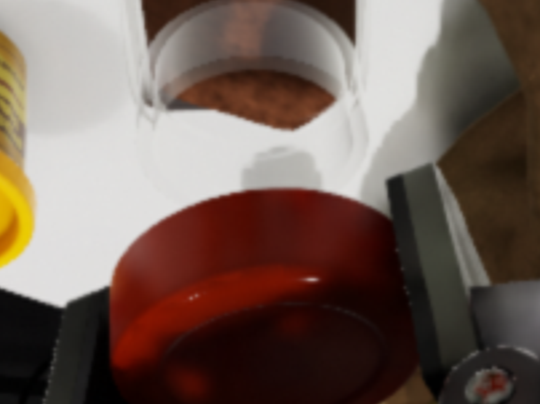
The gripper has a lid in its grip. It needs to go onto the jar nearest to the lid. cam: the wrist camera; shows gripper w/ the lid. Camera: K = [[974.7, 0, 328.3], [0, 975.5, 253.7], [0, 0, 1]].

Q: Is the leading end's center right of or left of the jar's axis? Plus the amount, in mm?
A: Right, 0.4 mm

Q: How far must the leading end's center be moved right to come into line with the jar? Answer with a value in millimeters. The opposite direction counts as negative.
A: -0.4

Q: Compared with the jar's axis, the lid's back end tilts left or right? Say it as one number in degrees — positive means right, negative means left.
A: 3

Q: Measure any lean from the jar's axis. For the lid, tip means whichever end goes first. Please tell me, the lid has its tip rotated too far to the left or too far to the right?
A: Too far to the left.

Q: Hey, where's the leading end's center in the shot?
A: (264, 287)

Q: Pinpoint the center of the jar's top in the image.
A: (254, 147)

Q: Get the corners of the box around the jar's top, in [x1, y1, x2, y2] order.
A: [136, 56, 369, 222]

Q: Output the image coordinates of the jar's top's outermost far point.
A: (258, 222)

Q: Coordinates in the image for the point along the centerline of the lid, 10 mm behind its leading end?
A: (272, 345)

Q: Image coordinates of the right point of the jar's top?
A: (370, 141)

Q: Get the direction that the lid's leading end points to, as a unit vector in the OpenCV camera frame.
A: [-0.14, -0.79, 0.60]

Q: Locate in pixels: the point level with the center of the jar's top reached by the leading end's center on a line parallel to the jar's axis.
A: (256, 146)
